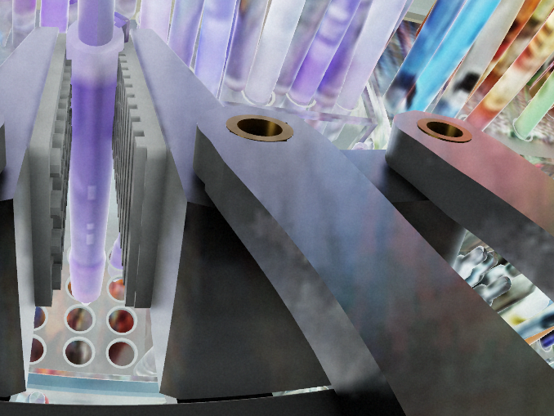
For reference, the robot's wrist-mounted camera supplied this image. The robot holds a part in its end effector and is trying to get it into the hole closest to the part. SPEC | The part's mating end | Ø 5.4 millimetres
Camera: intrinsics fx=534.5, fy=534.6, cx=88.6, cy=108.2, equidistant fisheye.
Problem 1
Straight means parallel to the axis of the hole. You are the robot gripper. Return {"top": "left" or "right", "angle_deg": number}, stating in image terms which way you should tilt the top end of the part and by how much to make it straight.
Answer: {"top": "right", "angle_deg": 4}

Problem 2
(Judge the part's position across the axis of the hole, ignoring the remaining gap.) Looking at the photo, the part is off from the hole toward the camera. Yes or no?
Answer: Yes

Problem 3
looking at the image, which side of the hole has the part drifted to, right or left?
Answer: right
